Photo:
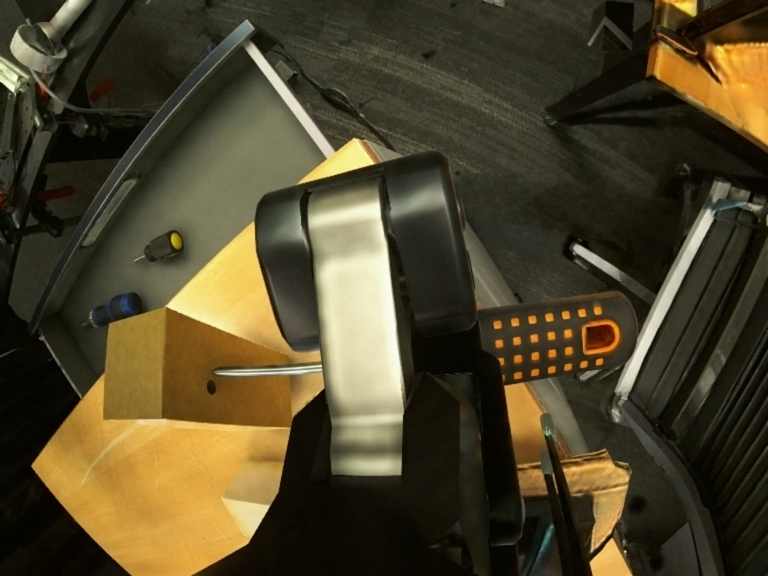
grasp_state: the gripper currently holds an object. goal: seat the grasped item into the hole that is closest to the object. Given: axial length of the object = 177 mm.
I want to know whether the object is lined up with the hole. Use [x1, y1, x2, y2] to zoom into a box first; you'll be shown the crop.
[180, 320, 280, 420]
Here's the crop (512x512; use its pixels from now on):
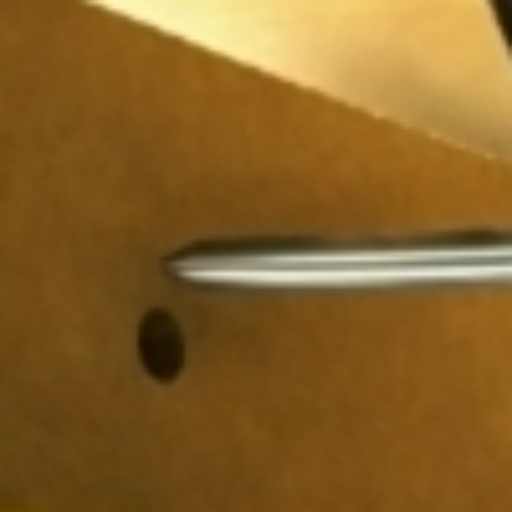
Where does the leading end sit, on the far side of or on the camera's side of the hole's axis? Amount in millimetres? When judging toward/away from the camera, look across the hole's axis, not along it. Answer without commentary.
0.2 mm to the far side
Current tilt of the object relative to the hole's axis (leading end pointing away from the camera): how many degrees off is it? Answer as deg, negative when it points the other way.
-5.3
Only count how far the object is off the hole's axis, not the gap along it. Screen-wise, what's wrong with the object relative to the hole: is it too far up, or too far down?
It's too far up on the screen.
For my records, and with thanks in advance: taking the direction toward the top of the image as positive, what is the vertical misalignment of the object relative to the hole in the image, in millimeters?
+6.8 mm
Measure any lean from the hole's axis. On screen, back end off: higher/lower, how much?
Lower, 3.8°
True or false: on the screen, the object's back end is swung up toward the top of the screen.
False
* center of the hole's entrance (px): [161, 345]
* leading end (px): [164, 266]
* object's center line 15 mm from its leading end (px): [307, 258]
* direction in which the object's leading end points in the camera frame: [-0.98, 0.13, 0.15]
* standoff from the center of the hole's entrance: 1.5 mm
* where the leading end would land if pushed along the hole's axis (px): [151, 268]
